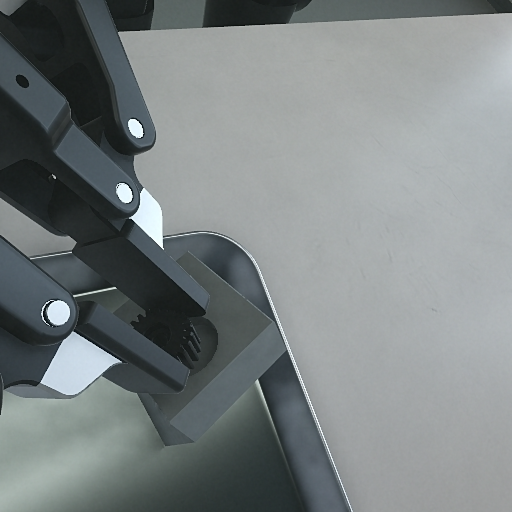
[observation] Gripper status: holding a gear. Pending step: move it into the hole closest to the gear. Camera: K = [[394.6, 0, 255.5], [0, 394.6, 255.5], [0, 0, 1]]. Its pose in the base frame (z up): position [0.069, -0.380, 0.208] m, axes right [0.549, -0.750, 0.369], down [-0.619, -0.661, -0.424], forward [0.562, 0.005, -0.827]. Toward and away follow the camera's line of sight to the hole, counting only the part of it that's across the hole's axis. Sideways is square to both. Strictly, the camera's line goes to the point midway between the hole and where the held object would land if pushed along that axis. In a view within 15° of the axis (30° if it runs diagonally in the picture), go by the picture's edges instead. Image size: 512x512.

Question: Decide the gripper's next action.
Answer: Swing the gear's tail end 5° to the left and 6° away from the viewer, pivoting on its leading end. Shift the gear 6 mm to the right and 4 mm away from the viewer. Then slide it straight in.

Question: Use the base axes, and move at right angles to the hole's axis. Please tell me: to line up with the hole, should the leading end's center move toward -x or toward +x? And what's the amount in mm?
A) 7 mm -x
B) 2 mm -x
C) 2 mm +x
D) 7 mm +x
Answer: D

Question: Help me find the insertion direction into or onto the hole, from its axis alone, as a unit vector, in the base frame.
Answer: [0.17, -0.60, -0.78]

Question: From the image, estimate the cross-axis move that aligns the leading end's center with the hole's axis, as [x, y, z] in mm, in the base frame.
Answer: [6.6, 2.5, -0.5]
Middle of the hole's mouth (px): (185, 345)
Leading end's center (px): (168, 353)
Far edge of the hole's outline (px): (168, 326)
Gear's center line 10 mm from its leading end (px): (158, 338)
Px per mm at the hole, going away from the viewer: 2.3
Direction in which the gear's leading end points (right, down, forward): [0.12, 0.62, 0.77]
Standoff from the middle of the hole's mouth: 9 mm
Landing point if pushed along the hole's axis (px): (178, 364)
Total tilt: 8°
